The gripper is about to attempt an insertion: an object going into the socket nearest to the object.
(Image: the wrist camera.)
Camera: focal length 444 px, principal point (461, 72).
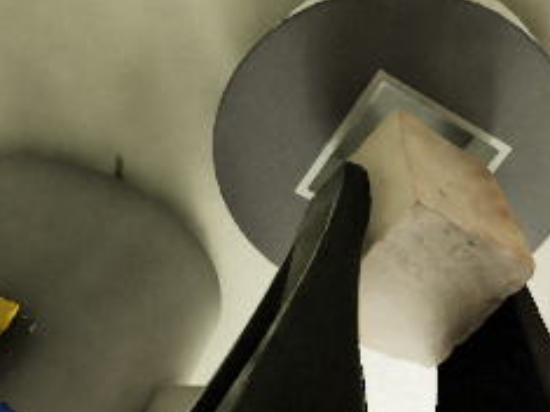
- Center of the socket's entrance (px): (403, 170)
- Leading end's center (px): (403, 184)
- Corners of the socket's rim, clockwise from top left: (380, 79), (500, 150), (423, 246), (306, 189)
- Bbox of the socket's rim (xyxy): [306, 79, 500, 246]
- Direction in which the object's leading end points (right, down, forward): [-0.23, -0.40, 0.89]
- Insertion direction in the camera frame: [-0.08, -0.35, 0.93]
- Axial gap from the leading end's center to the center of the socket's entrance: 8.0 mm
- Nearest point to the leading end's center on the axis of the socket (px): (402, 184)
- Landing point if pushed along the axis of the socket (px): (404, 169)
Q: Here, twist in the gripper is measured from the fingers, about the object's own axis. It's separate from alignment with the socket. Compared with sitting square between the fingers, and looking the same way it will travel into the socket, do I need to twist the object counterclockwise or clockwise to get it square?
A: counterclockwise
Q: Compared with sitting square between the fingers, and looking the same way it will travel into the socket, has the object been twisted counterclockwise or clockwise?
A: clockwise
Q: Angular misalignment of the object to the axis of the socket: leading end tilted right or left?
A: Left
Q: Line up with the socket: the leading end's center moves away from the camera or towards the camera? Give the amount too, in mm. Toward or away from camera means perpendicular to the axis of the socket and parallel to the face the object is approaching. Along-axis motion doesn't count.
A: Away, 0.1 mm
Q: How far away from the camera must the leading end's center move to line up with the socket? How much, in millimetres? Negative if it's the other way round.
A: 0.1
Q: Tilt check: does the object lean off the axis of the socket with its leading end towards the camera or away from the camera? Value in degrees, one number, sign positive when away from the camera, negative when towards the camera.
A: -3
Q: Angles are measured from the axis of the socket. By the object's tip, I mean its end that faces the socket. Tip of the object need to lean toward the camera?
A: No
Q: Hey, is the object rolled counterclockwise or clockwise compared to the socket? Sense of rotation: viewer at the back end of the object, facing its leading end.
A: Clockwise
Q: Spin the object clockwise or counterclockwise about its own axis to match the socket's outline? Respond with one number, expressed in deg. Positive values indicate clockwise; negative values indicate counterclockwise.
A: -8
